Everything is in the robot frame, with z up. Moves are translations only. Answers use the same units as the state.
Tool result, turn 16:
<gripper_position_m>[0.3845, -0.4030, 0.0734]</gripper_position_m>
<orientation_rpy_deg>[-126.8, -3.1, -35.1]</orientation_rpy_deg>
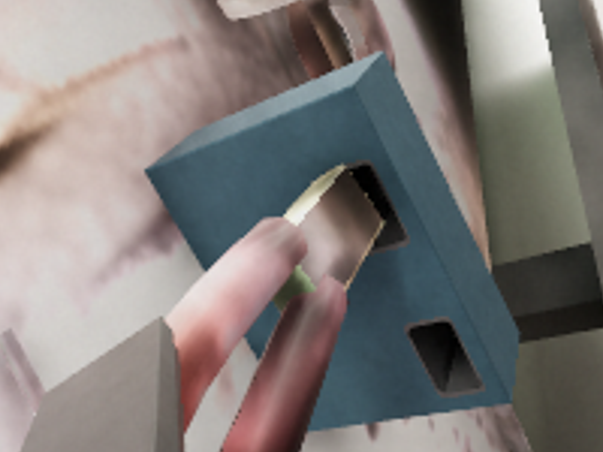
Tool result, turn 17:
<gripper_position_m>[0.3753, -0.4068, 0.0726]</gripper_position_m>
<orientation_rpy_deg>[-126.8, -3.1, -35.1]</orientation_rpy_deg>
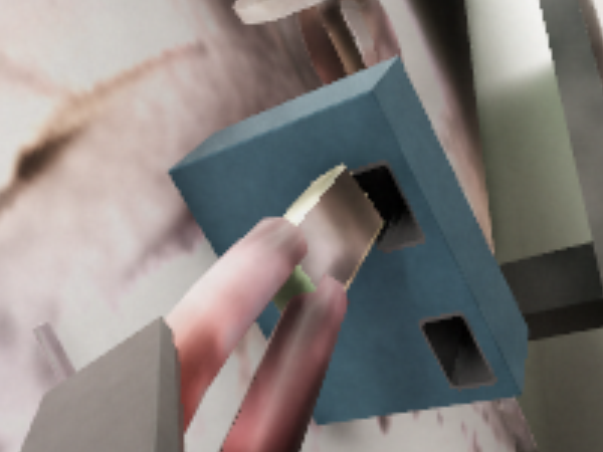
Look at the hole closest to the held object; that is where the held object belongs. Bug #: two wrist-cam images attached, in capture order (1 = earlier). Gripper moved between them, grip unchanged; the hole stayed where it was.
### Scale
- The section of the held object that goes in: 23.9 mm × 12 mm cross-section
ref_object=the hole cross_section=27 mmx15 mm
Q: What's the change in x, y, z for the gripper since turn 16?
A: [-0.0092, -0.0038, -0.0008]

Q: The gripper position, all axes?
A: [0.3753, -0.4068, 0.0726]

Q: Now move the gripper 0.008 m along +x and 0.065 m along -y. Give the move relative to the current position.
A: [0.0080, -0.0650, 0.0000]
